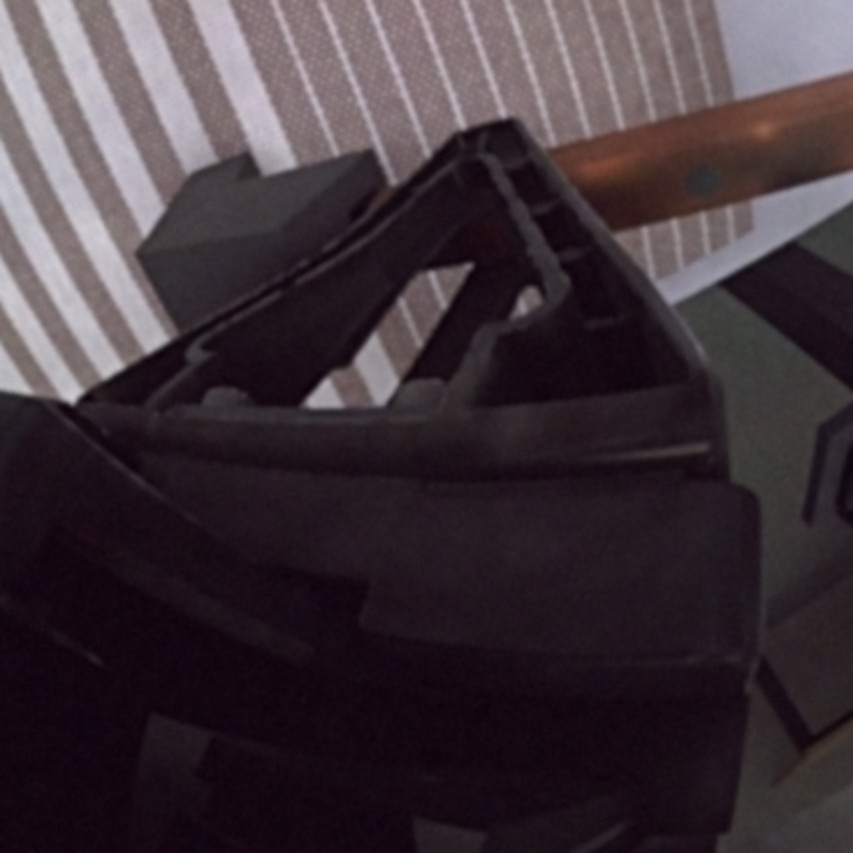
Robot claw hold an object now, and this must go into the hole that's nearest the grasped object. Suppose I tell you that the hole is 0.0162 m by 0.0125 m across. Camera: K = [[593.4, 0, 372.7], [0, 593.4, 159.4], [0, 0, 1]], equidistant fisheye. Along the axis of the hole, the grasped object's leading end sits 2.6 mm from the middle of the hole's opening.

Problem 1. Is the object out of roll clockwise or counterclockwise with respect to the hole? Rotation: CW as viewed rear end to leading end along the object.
counterclockwise

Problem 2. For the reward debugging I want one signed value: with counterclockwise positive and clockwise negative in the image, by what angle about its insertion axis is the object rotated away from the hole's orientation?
12°

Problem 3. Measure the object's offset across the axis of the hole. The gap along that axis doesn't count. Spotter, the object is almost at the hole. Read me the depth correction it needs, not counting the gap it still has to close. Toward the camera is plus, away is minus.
-1.7 mm

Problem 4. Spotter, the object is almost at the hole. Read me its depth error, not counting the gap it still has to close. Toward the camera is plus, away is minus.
+1.7 mm

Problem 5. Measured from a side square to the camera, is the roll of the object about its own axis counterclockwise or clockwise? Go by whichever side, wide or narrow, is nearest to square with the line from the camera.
counterclockwise

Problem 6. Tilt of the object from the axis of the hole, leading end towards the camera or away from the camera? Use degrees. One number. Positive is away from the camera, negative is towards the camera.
0

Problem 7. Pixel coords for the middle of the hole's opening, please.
(378, 234)

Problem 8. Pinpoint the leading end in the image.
(384, 233)

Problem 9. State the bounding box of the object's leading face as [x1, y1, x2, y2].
[356, 188, 409, 277]

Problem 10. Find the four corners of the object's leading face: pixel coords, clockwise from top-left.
(376, 188), (409, 241), (392, 277), (356, 222)

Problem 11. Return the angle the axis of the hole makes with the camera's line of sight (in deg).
56°

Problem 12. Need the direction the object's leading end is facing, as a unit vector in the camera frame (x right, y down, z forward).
[-0.81, 0.22, 0.54]

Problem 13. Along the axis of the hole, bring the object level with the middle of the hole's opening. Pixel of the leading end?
(373, 234)
